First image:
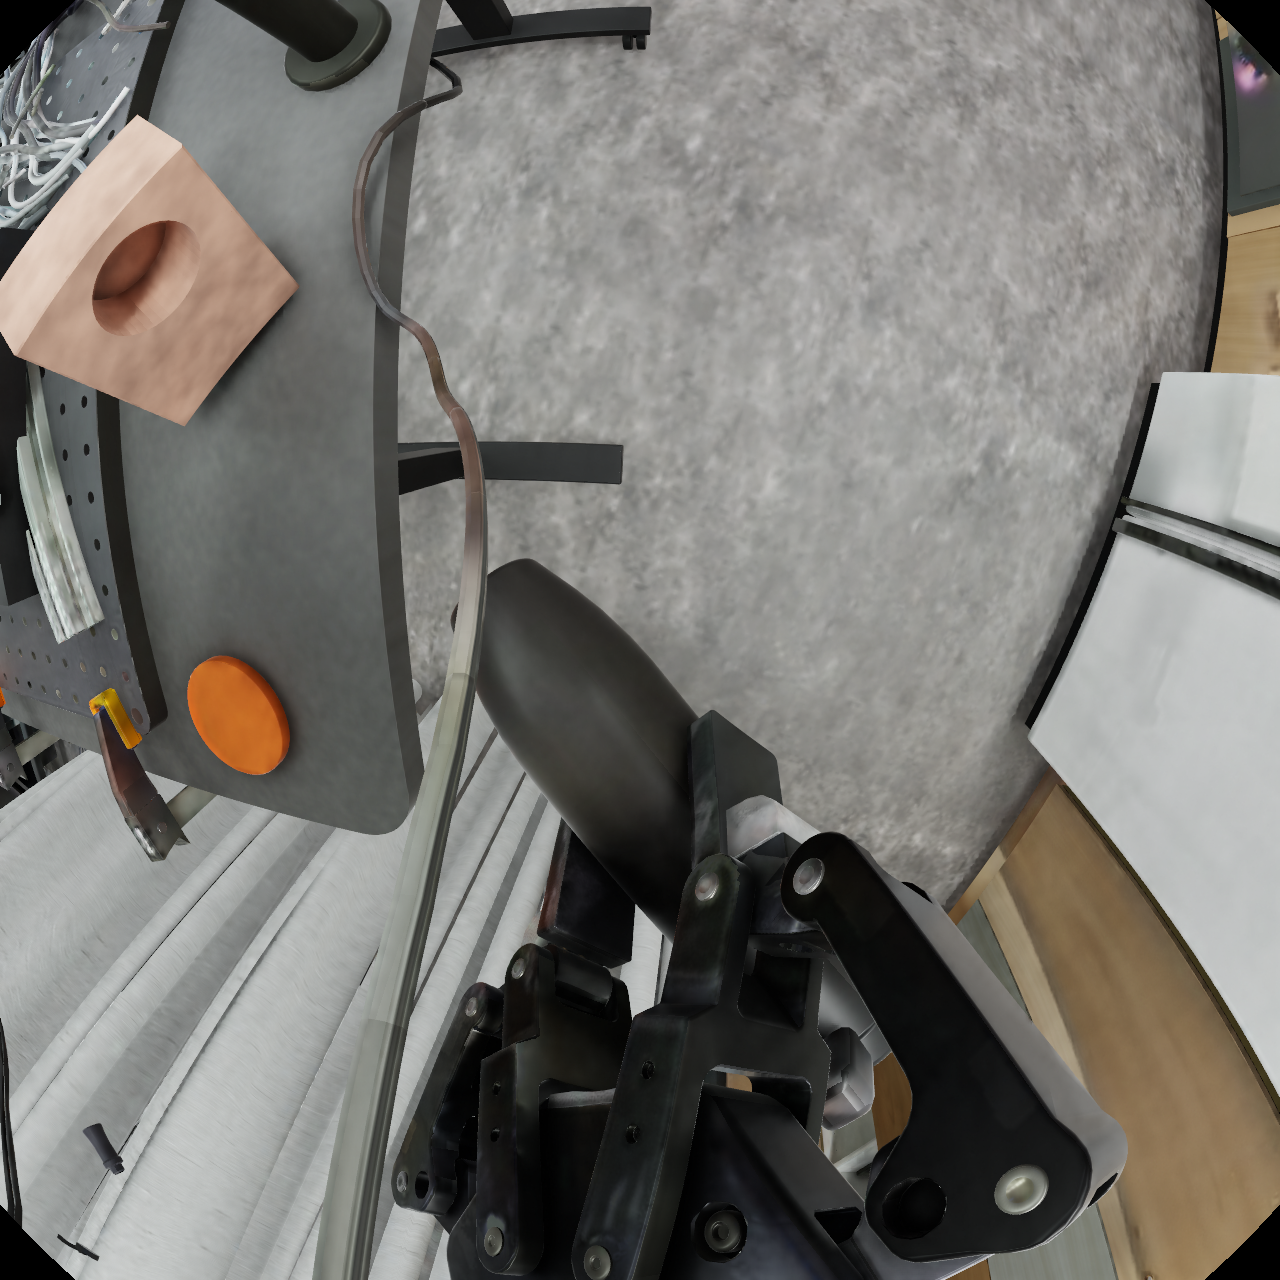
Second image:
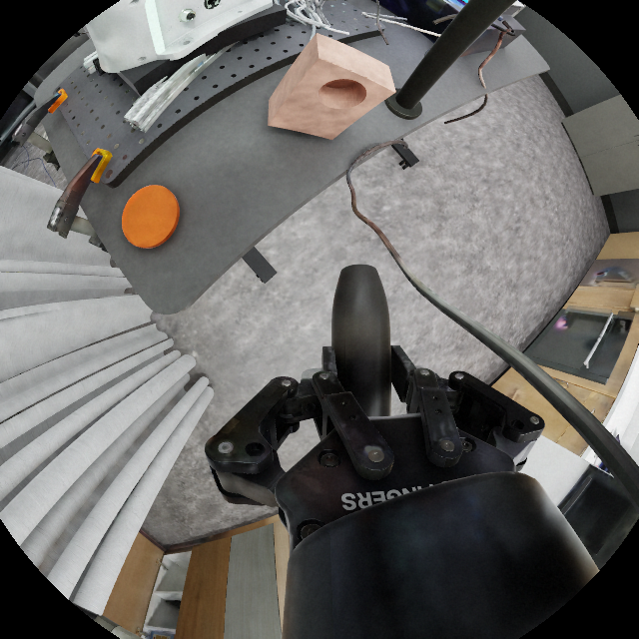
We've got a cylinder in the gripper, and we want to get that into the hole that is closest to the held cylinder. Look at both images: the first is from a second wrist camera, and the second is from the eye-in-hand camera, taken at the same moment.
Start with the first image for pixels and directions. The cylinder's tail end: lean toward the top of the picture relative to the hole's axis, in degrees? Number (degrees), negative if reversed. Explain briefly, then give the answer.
Leading end at (490, 588)
50 mm back along its center line: (620, 757)
If it were straight, that would be at (647, 722)
The difference has a component of 42.7 px toward the bottom of the picture
At about 4.19 px/mm, that's 42.7 / 4.19 = 10.2 mm
Its tail end leans asin(10.2 / 50) = 12° that way, so its leading end points toward the top of the picture
Answer: -12
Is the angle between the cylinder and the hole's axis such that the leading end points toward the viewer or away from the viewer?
Away
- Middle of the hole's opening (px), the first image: (147, 279)
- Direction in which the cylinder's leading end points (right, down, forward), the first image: [-0.62, -0.78, 0.06]
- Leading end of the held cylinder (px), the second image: (358, 269)
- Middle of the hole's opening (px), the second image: (342, 94)
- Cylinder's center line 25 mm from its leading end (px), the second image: (360, 304)
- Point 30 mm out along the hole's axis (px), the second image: (345, 120)
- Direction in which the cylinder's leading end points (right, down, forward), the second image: [0.01, -0.99, 0.17]
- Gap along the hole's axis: 153.0 mm
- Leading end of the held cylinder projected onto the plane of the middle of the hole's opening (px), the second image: (343, 96)
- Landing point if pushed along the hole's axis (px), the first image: (153, 276)
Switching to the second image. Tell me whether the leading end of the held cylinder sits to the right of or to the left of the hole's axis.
Right
